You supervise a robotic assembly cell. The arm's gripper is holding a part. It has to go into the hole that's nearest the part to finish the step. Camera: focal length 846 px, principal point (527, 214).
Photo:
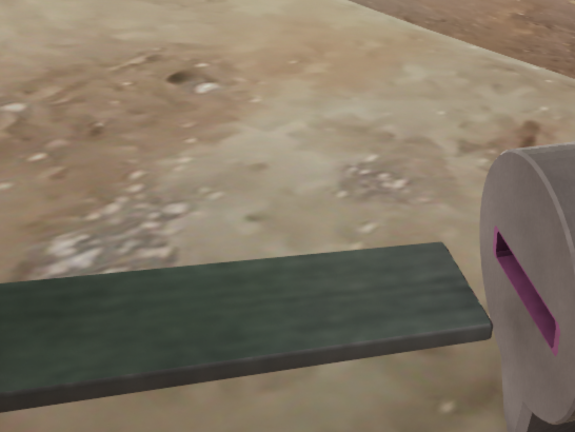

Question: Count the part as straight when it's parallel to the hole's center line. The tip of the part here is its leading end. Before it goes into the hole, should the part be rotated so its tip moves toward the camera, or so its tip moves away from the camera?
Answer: It should be rotated so its tip moves toward the camera.
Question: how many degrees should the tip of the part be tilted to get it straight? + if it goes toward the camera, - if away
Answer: +4.8°
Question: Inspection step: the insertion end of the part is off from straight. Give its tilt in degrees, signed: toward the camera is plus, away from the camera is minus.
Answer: -4.8°
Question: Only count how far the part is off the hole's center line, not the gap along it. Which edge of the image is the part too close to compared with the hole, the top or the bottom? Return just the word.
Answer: top
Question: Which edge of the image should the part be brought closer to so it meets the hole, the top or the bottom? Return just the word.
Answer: bottom
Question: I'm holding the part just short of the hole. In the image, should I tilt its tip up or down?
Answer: Up
